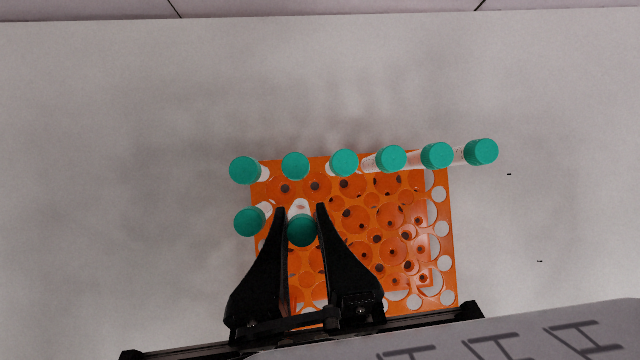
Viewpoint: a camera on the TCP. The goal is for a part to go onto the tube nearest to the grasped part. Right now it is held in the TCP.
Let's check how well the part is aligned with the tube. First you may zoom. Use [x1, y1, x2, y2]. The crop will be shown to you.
[250, 200, 350, 300]
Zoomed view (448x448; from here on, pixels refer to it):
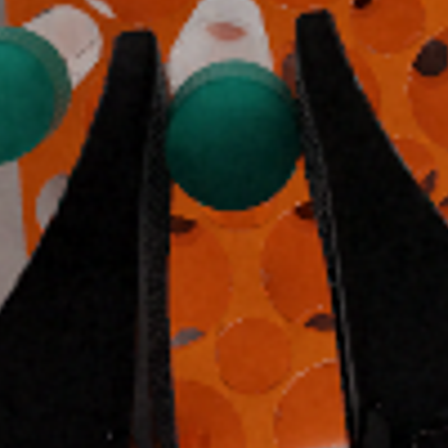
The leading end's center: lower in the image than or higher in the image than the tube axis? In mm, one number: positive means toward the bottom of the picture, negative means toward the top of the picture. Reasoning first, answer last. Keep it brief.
Leading end at (233,127), tube at (220,67)
Gap along the axis ≈ 2.7 mm
Pushed straight on, it lands at (233,123)
Its miss has a component of 56.6 px toward the bottom of the picture
Scale that way ≈ 6.3 px/mm
Offset = 56.6 / 6.3 = 9.0 mm
Answer: 9.0
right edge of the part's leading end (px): (302,126)
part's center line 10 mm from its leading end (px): (232,143)
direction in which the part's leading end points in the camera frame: [-0.07, 0.00, 1.00]
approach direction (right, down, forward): [-0.07, 0.01, 1.00]
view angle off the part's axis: 13°
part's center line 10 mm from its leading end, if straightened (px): (233,142)
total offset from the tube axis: 9.2 mm
